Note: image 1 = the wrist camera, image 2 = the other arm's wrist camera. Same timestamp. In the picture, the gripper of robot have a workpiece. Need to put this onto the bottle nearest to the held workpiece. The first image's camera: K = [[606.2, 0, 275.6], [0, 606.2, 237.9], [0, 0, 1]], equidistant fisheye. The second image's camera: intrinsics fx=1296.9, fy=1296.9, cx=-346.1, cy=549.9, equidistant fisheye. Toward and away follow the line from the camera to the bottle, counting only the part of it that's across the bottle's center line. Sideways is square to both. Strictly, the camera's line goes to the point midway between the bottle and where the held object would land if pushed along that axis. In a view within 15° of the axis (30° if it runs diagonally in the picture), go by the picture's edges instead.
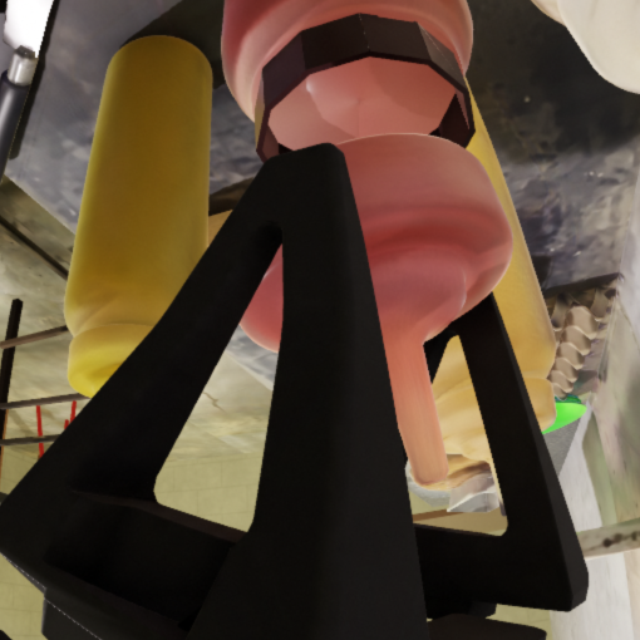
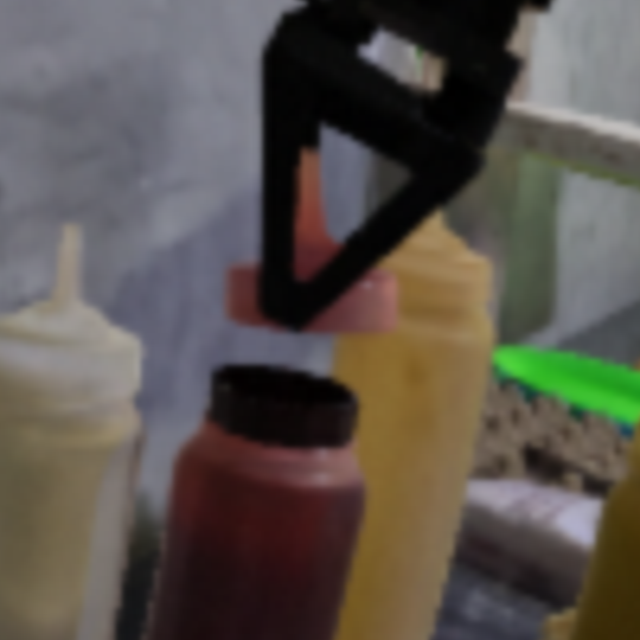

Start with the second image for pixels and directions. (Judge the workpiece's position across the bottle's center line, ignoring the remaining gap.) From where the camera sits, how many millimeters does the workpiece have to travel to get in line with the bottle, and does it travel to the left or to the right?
5.8 mm, to the left
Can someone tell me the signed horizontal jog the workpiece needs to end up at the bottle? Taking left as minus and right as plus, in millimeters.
-5.8 mm
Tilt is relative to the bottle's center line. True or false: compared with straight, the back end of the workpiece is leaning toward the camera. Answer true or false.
false
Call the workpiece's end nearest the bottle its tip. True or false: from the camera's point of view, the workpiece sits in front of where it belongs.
True
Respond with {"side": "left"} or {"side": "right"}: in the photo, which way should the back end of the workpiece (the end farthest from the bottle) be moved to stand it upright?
{"side": "right"}
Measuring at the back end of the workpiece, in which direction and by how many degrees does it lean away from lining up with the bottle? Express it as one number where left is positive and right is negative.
+6.4°
